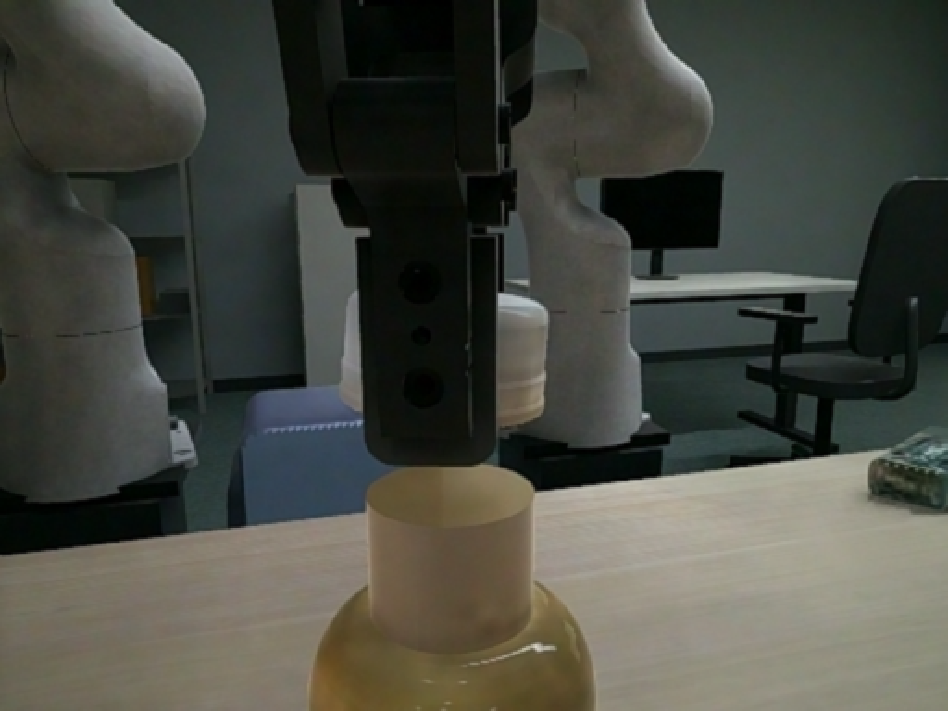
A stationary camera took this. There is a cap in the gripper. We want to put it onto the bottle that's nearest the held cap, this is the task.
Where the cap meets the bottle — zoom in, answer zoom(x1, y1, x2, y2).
zoom(280, 290, 650, 660)
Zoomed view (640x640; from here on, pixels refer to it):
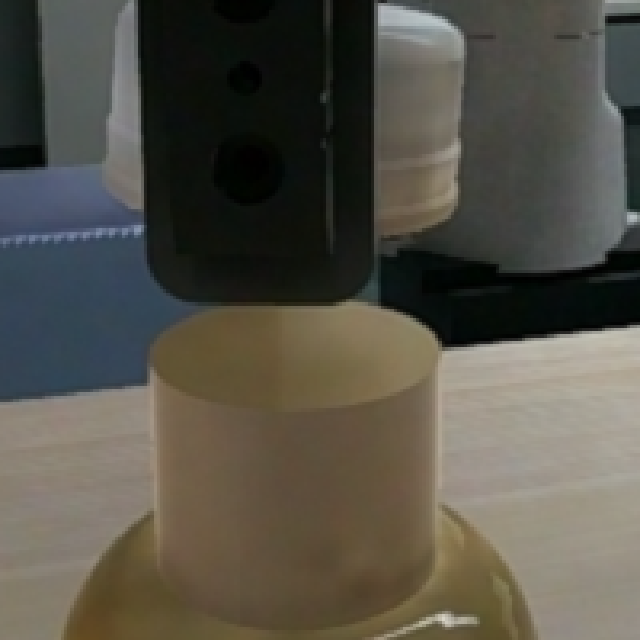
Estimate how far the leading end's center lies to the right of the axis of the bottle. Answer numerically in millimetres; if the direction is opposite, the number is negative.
-1.5
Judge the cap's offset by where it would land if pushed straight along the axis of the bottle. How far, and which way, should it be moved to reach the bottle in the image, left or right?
1.5 mm right
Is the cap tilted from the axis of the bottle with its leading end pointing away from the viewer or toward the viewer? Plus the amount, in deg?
0°
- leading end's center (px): (280, 188)
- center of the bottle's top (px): (295, 347)
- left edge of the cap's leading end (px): (103, 176)
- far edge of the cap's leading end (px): (281, 150)
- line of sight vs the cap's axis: 76°
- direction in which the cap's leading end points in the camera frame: [-0.08, 0.98, 0.18]
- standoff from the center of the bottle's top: 20.0 mm
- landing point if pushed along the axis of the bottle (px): (283, 350)
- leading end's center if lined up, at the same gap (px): (293, 186)
